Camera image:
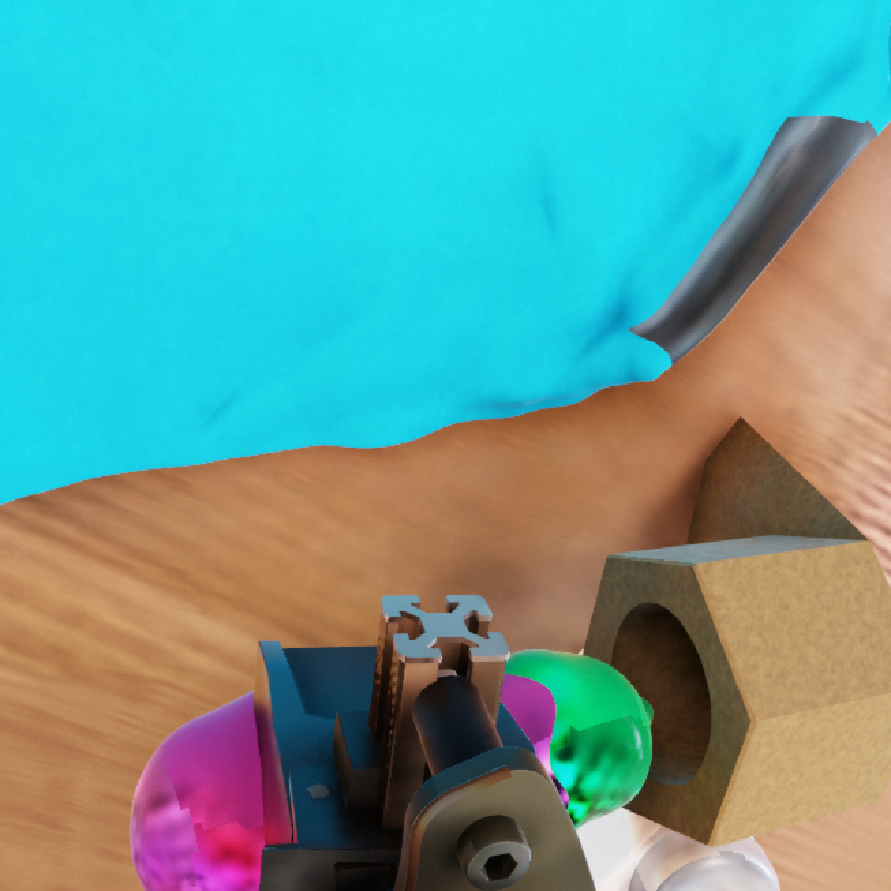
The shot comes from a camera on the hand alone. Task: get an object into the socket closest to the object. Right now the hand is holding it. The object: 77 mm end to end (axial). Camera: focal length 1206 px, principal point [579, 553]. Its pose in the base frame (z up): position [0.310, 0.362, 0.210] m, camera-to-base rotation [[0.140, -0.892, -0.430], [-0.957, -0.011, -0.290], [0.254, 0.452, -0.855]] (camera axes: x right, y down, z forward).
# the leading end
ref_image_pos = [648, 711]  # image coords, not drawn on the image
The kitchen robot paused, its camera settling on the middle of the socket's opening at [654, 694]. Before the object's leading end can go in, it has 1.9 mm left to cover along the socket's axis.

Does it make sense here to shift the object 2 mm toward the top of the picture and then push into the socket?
Not yet. Swing the object's tail end 4° toward the top of the picture, pivoting on its leading end. Then make that move, and slide it straight in.
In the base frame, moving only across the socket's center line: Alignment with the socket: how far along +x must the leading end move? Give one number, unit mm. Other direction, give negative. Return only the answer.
2
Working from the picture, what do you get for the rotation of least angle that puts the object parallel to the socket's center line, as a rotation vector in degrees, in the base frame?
[-3, 1, -3]
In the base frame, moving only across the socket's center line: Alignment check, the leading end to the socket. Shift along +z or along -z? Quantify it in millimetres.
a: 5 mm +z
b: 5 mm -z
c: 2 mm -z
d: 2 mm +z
c
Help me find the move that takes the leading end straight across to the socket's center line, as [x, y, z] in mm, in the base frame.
[1.5, 0.4, -1.7]
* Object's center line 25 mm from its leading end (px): [507, 752]
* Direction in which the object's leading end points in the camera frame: [0.84, -0.17, 0.51]
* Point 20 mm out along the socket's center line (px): [541, 716]
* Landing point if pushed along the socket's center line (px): [659, 709]
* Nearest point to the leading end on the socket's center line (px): [644, 696]
